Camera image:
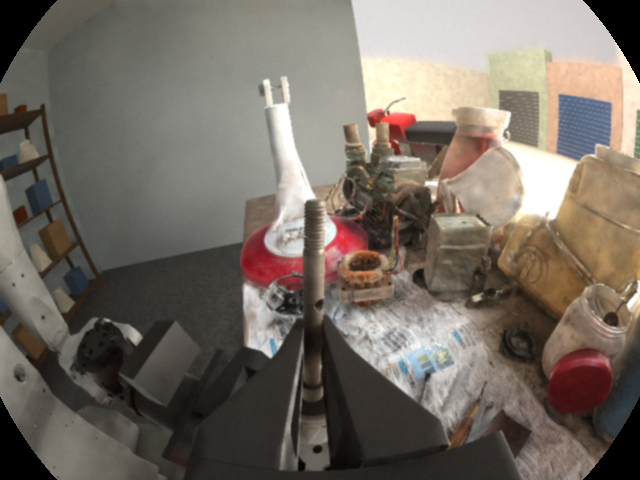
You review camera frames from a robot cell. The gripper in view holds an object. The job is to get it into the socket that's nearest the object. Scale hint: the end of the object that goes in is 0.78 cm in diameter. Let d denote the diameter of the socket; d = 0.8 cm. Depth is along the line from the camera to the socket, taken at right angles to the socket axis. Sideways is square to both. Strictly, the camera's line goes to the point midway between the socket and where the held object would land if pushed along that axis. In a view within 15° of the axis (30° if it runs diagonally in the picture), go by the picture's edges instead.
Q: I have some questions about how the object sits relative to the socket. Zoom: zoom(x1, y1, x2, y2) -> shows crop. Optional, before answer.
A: zoom(270, 380, 370, 480)
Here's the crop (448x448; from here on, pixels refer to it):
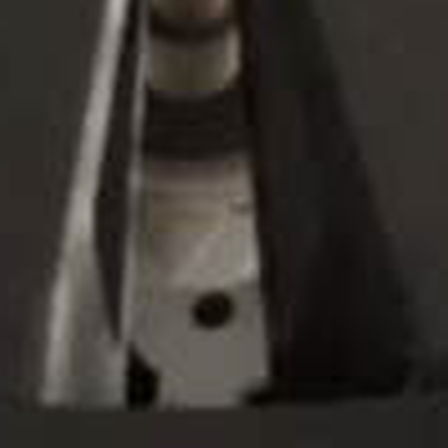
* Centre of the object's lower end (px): (186, 274)
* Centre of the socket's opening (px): (210, 307)
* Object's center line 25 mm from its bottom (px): (186, 208)
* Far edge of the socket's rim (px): (198, 290)
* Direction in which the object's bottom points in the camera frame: [-0.03, 0.95, 0.30]
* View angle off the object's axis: 25°
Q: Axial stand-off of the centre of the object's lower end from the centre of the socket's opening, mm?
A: Hard to tell from nearly end-on: probably 0 to 17 mm. A look from the side would help.
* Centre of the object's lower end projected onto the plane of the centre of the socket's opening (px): (195, 287)
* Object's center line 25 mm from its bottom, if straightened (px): (160, 235)
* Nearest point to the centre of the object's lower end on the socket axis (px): (202, 295)
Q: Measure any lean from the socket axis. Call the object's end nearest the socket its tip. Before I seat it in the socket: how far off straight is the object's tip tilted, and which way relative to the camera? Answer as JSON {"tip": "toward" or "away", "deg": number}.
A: {"tip": "toward", "deg": 5}
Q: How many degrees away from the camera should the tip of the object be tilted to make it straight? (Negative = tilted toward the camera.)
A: 5°
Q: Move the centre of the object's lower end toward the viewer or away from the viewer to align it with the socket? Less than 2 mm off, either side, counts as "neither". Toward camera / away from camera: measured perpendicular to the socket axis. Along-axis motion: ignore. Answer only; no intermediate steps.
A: Toward
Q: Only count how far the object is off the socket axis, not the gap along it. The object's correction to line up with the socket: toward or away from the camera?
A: Toward
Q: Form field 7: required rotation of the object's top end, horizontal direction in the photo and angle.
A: Left, 13°
